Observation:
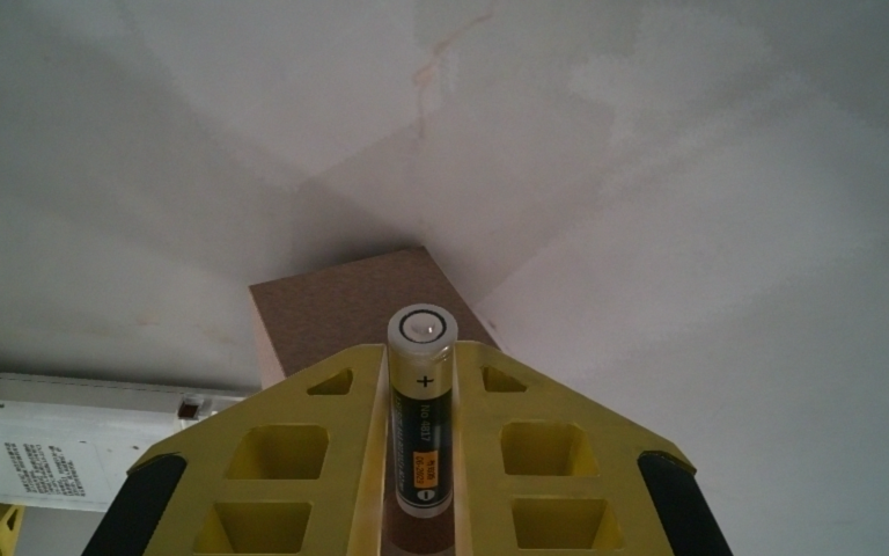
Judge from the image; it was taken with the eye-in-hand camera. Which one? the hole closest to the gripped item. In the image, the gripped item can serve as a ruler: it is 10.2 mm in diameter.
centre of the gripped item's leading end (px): (424, 495)
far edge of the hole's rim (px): (425, 480)
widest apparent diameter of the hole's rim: 87 px
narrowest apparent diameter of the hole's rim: 74 px
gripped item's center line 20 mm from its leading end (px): (423, 427)
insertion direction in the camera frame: [-0.04, 0.79, 0.61]
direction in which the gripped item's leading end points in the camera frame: [-0.01, 0.75, 0.66]
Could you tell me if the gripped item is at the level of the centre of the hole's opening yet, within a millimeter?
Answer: no
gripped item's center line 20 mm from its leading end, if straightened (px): (427, 420)
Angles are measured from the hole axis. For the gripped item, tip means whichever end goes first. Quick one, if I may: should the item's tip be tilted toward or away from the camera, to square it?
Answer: Toward
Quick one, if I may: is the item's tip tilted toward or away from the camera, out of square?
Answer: Away
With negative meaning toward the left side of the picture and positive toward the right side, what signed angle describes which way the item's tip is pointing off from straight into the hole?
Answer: +2°
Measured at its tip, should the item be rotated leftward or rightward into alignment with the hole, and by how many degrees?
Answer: Leftward, 2°
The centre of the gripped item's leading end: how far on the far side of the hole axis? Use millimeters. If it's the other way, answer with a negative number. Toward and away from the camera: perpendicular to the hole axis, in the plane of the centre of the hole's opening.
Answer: 2.0
